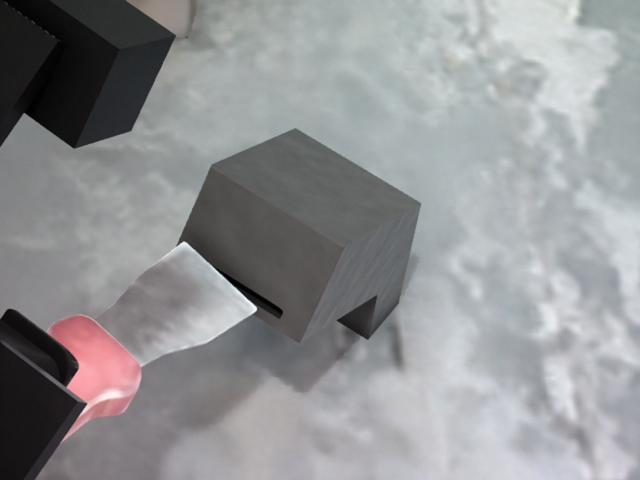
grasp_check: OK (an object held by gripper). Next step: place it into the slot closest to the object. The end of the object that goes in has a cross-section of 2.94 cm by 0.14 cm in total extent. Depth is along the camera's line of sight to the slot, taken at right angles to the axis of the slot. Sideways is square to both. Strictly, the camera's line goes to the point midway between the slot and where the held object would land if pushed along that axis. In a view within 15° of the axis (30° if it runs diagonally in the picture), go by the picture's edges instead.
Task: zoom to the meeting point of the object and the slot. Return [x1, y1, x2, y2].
[20, 100, 380, 460]
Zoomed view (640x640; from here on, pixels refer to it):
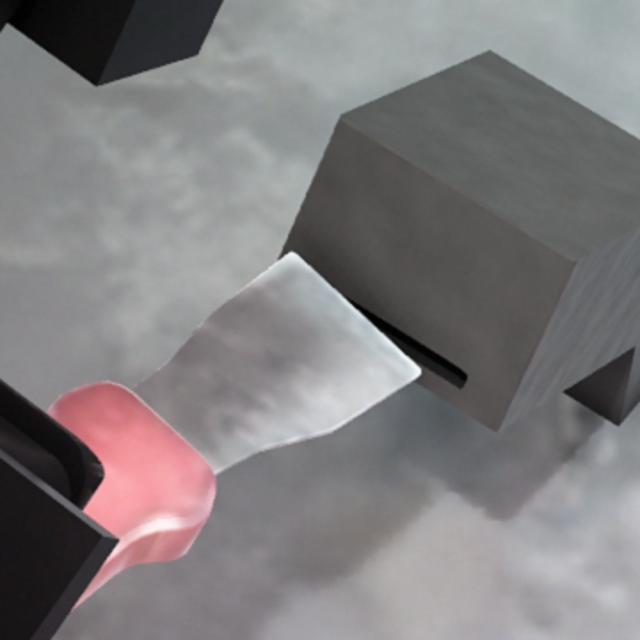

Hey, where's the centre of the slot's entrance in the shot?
[387, 333]

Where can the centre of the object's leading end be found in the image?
[357, 311]

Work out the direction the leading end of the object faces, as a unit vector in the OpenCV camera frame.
[0.49, -0.35, 0.79]

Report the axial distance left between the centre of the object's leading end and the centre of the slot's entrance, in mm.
14.1

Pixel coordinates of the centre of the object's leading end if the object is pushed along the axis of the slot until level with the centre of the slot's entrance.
[396, 291]

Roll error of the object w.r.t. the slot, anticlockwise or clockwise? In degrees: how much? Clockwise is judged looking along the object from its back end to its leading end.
11° clockwise

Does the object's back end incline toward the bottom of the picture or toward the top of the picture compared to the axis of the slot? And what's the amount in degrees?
4° down

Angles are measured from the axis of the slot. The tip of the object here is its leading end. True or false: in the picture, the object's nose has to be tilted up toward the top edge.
False

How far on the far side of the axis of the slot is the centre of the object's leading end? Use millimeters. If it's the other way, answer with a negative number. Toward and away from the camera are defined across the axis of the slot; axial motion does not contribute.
-5.3

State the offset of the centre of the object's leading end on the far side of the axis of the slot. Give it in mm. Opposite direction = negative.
-5.3

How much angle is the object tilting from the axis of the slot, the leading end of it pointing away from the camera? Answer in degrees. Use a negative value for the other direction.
-9

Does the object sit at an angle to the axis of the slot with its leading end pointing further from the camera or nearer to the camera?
nearer
